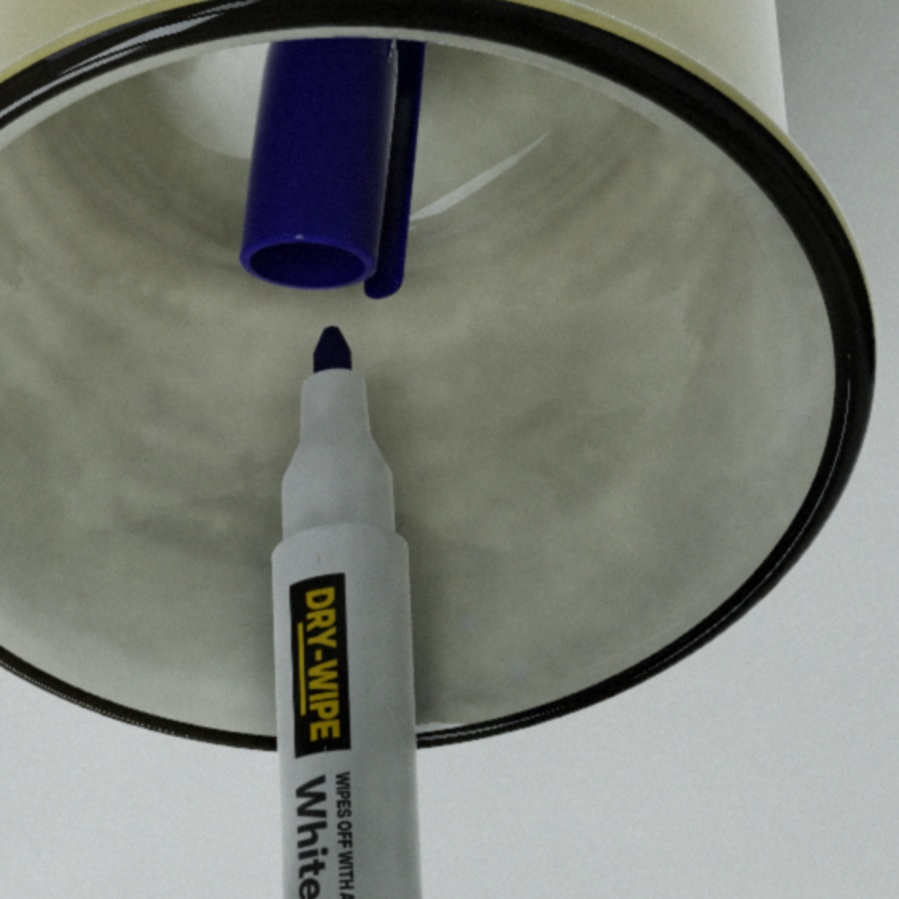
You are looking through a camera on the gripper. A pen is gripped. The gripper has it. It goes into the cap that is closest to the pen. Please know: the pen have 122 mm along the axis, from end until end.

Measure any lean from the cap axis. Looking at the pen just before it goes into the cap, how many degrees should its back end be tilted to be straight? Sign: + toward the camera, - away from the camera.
-13°
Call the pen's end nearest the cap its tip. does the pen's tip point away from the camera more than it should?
yes
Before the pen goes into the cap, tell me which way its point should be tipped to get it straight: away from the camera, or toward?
Toward
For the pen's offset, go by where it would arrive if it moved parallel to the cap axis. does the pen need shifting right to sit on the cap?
no
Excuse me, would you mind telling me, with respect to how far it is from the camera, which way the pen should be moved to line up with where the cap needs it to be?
Nearer the camera
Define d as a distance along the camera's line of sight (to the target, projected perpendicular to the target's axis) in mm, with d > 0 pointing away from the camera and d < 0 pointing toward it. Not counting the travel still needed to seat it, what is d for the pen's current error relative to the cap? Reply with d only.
5
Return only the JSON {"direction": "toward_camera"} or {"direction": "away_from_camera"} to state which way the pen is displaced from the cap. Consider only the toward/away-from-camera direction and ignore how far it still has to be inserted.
{"direction": "away_from_camera"}
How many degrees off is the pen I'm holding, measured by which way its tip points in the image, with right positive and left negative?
-8°
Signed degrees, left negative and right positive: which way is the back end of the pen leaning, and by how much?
+8°
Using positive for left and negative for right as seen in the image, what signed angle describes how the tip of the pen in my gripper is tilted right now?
8°
